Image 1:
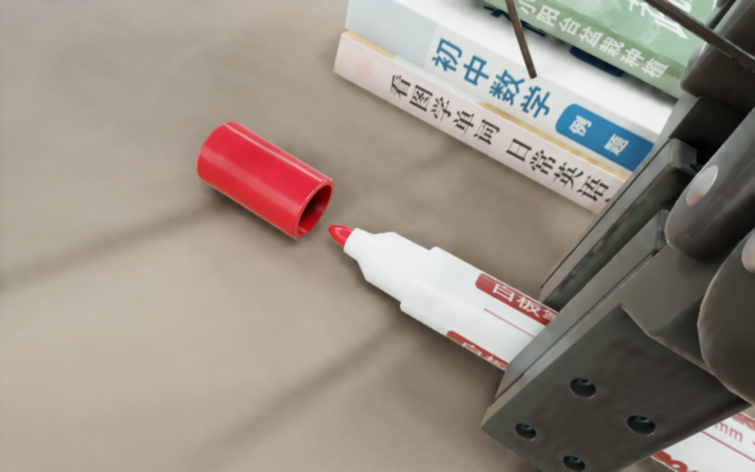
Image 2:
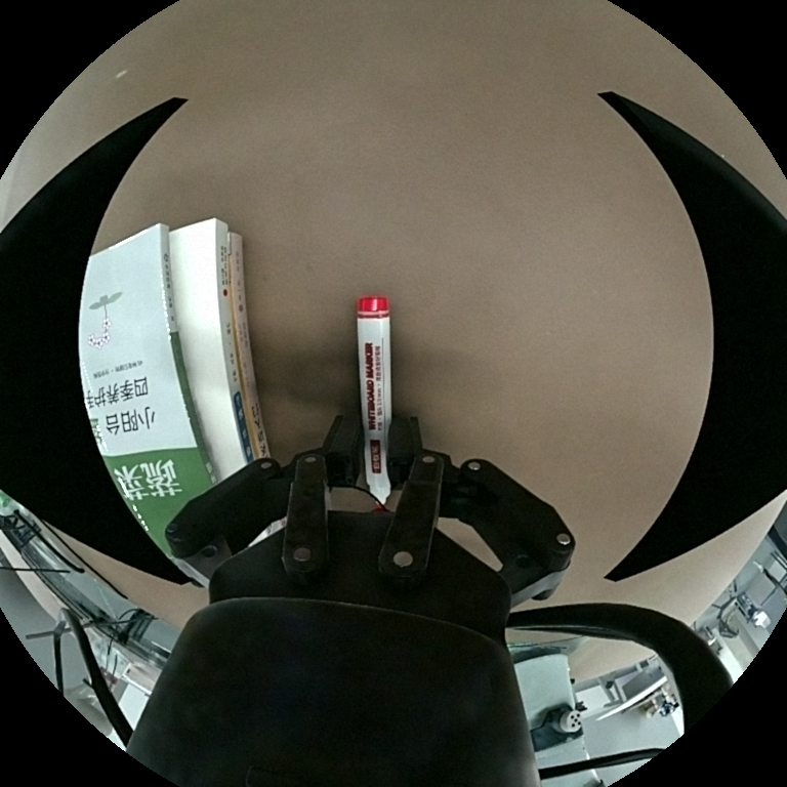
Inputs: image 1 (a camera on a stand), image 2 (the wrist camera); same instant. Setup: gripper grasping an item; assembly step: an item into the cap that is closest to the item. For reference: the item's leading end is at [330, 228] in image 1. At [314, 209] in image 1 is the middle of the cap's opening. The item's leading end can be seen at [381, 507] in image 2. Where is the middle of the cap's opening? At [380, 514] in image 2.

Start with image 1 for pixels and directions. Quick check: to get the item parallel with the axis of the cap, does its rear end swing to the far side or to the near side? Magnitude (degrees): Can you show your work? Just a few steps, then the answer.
If it were straight, the item would be seen about 75° from end-on
It's seen about 72° from end-on
Its rear end leans 75 - 72 = 3° to the near side, so its leading end points to the far side
So: 3 deg to the far side
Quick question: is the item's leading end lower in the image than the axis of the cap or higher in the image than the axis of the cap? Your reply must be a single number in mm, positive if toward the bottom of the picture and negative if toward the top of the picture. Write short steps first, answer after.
Leading end at [330, 228], cap at [314, 209]
Gap along the axis ≈ 5.2 mm
Pushed straight in, it lands at [312, 216]
Its miss has a component of 7.2 px toward the bottom of the picture
Scale that way ≈ 4.17 px/mm
Offset = 7.2 / 4.17 = 1.7 mm
So: 1.7
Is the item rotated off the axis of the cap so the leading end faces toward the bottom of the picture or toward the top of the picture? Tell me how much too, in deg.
2 deg down
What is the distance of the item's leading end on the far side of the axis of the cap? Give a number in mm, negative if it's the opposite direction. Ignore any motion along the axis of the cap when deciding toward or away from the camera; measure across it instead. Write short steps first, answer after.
Image 1: leading end at [330, 228], cap at [314, 209]
Image 2: leading end at [381, 507], cap at [380, 514]
Let g be the gap along the axis, d the offset away from image 1's camera, and s the offset downward in image 1
s ≈ 1.7 mm
In image 1 it looks 5.4 mm out along the axis: 0.95 g + 0.3 d = 5.4
In image 2 it looks 0.5 mm across the axis (right is positive): -0.63 d + 0.78 s = 0.5
Solving: g = 5.3 mm, d = 1.3 mm
So: 1.3
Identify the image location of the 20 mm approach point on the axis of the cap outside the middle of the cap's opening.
[385, 253]
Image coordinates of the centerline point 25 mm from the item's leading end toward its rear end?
[421, 279]
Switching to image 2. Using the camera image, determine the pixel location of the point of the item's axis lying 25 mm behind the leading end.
[379, 479]
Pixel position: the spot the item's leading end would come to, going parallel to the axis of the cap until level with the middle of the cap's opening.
[381, 513]
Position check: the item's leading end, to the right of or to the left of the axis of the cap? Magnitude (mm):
0.5 mm right
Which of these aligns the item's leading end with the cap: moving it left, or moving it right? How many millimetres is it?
0.5 mm left
